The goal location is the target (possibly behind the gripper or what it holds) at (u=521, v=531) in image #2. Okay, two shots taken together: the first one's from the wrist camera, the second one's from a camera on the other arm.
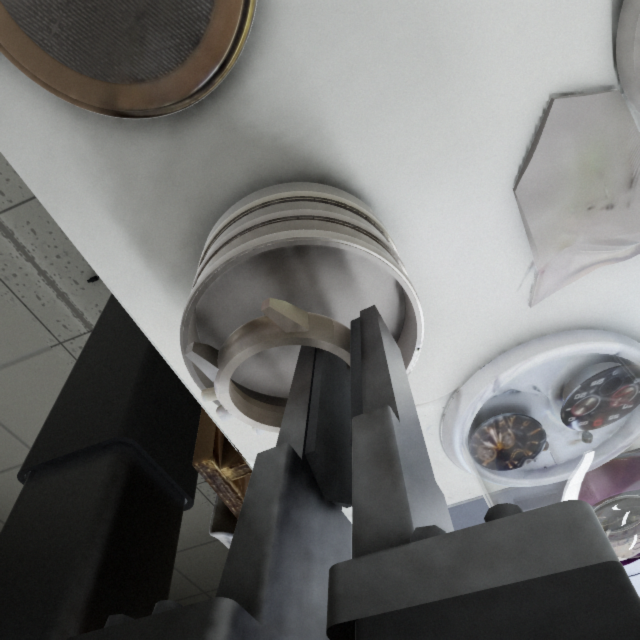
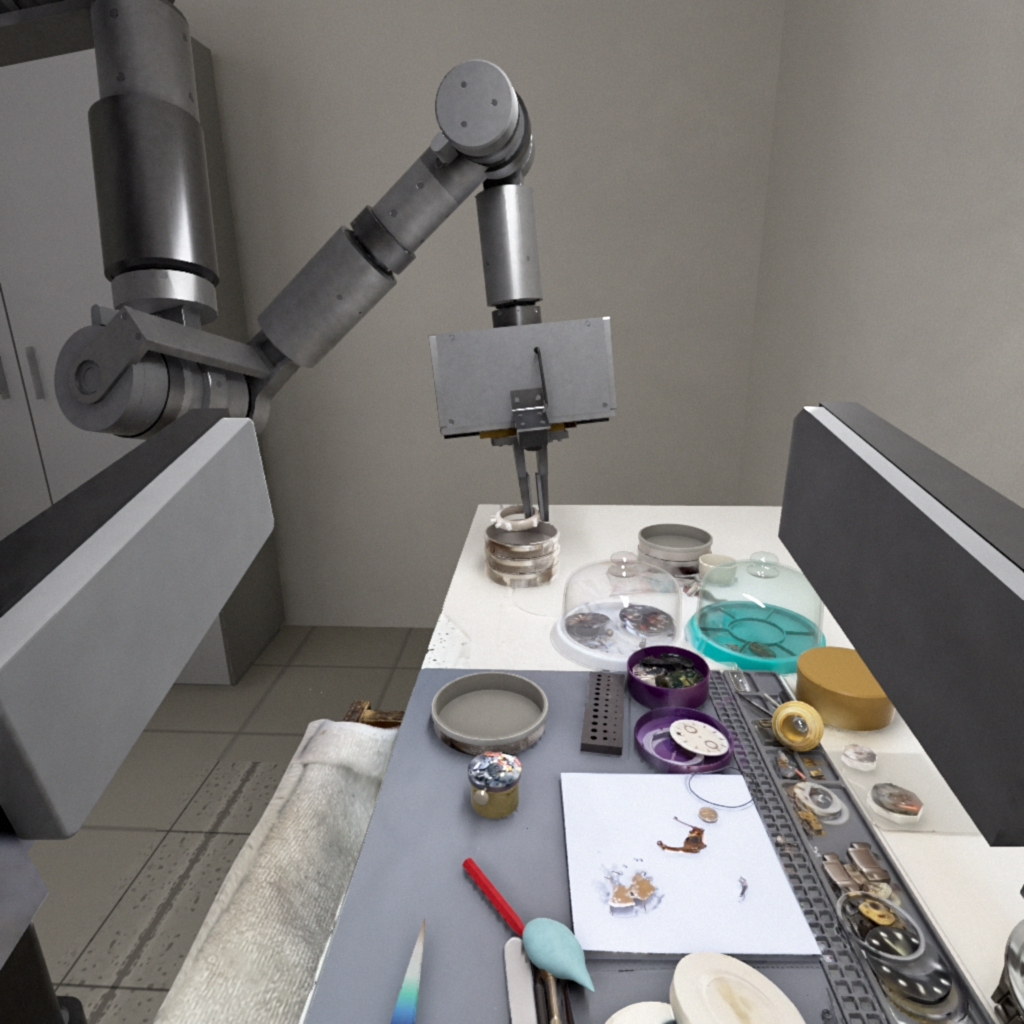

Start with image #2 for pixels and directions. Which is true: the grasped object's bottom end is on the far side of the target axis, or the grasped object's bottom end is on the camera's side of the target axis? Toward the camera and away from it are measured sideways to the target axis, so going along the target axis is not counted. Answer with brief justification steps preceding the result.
Image #2: leading end at (518, 522), target at (521, 531)
Image #1: leading end at (292, 364), target at (304, 347)
Let g be the gap along the axis, d the offset away from image #2's camera, and s the offset to the right in image #2
s ≈ -2.9 mm
In image #2 it looks 8.2 mm out along the axis: 0.94 g + 0.34 d = 8.2
In image #1 it looks 4.1 mm out along the axis: 0.63 g - 0.73 d - 0.28 s = 4.1
Solving: g = 7.9 mm, d = 2.3 mm
Answer: far side
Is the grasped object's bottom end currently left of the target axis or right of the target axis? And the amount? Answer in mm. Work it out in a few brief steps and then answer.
Leading end at (518, 522), target at (521, 531)
Gap along the axis ≈ 7.9 mm
Pushed straight in, it lands at (518, 530)
Its miss has a component of 3.2 px left
Scale that way ≈ 1.11 px/mm
Offset = 3.2 / 1.11 = 2.9 mm
Answer: 2.9 mm left
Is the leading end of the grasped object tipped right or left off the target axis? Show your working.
Leading end at (518, 522)
10 mm back along its center line: (517, 512)
If it were straight, that would be at (518, 511)
The difference has a component of 0.8 px left
At about 1.12 px/mm, that's 0.8 / 1.12 = 0.7 mm
Its rear end leans asin(0.7 / 10) = 4° that way, so its leading end points right
Answer: right
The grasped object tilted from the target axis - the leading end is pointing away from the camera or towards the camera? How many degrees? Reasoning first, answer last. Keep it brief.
If it were straight, the grasped object would be seen about 71° from end-on
It's seen about 66° from end-on
Its rear end leans 71 - 66 = 5° towards the camera, so its leading end points away from the camera
Answer: 5° away
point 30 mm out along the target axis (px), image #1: (312, 429)
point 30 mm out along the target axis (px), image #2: (521, 499)
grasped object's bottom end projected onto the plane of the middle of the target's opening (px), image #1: (291, 346)
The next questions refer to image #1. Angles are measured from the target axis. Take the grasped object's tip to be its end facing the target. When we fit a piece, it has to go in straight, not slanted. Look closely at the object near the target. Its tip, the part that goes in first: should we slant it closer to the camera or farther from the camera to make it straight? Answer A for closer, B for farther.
B
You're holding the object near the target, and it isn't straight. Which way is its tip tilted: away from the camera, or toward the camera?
toward
